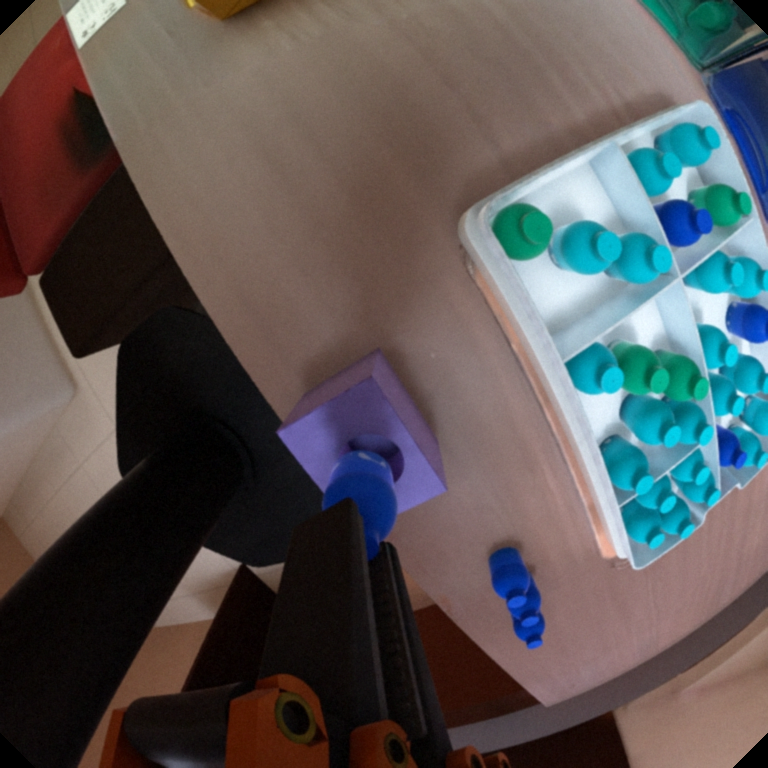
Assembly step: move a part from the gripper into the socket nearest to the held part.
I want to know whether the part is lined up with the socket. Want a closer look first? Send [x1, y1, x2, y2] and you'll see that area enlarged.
[300, 380, 450, 530]
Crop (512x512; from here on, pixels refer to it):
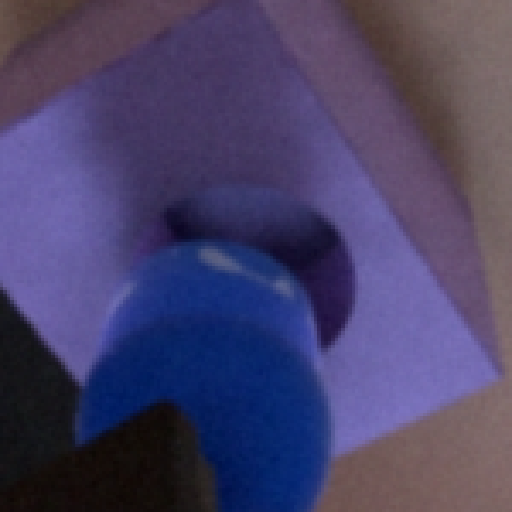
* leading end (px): x=211, y=327
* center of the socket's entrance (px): x=243, y=285
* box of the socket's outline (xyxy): [131, 185, 356, 377]
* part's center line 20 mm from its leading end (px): x=204, y=432
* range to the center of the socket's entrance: 14.8 cm
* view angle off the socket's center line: 31.3 degrees
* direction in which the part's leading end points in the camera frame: [-0.02, -0.30, 0.95]
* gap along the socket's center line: 9 mm
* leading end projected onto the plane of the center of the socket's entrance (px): x=218, y=285
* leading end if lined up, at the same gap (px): x=236, y=328
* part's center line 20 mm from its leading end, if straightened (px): x=191, y=434
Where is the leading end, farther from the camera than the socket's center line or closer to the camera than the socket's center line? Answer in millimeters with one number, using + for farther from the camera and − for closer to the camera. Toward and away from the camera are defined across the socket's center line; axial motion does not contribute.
1
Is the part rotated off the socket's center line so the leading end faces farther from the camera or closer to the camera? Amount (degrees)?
farther, 1.5 degrees
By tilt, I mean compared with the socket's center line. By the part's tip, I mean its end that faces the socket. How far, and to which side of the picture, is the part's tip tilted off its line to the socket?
3.6° to the left
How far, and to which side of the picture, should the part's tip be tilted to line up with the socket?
3.6° to the right
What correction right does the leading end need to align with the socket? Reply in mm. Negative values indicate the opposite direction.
3
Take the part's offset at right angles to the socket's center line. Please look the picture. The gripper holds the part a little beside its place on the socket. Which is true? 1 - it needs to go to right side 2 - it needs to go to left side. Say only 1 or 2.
1
